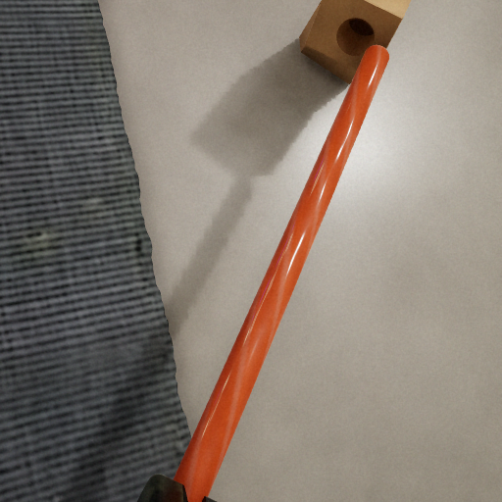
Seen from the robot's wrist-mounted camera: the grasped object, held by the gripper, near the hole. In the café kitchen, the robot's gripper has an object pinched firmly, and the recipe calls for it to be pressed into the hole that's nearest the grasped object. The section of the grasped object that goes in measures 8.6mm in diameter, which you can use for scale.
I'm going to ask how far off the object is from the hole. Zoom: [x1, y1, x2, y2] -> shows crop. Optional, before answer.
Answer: [290, 0, 450, 160]
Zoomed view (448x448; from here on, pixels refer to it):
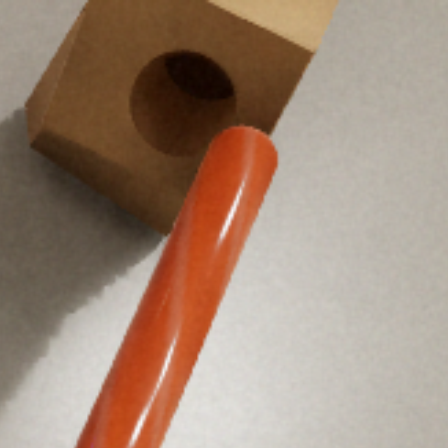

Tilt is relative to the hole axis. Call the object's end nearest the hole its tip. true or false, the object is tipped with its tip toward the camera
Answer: true

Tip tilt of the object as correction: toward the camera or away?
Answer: As correction, the tip should be tilted 13° away from the camera.

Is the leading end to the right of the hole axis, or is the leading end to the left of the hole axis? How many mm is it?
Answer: 10 mm right

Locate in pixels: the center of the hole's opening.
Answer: [182, 105]

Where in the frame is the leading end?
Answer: [244, 154]

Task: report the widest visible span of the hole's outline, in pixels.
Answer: 107

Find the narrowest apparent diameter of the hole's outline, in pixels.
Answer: 105

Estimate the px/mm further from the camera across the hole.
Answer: 7.9

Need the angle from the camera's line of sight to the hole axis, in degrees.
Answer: 27

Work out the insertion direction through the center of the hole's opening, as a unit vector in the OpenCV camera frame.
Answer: [0.37, -0.70, 0.61]

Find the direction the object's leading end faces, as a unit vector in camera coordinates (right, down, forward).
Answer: [0.39, -0.82, 0.41]

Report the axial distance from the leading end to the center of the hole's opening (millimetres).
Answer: 5

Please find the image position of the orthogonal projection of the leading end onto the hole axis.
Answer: [171, 124]

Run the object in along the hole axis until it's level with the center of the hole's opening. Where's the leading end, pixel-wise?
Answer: [253, 134]
